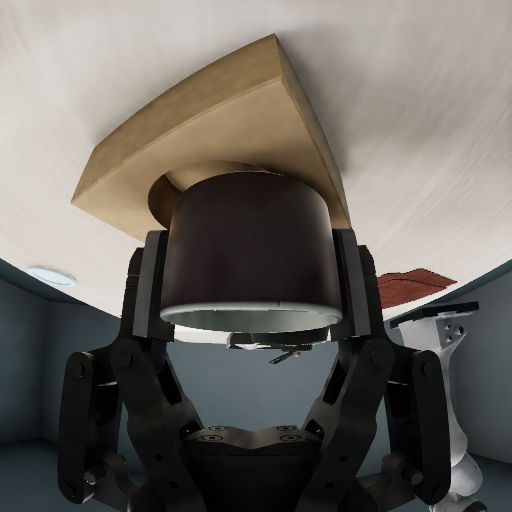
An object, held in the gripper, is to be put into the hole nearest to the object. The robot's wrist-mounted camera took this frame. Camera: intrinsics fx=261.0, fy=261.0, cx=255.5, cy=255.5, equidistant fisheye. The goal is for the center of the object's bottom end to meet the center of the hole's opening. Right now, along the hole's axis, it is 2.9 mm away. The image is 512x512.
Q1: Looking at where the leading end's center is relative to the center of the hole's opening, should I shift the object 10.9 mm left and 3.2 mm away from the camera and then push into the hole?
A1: Yes. It's already straight, so go ahead.
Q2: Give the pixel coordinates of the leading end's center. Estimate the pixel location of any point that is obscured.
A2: (250, 215)
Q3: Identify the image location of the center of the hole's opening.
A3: (222, 212)
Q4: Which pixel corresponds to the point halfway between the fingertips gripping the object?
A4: (250, 244)
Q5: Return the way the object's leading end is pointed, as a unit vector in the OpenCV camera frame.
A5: [0.00, -0.93, 0.37]
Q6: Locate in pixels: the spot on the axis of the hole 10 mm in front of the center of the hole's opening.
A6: (220, 235)
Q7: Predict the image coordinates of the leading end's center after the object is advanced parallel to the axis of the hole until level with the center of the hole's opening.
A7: (250, 209)
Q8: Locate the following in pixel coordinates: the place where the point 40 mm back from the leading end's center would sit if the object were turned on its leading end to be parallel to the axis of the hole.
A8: (249, 323)
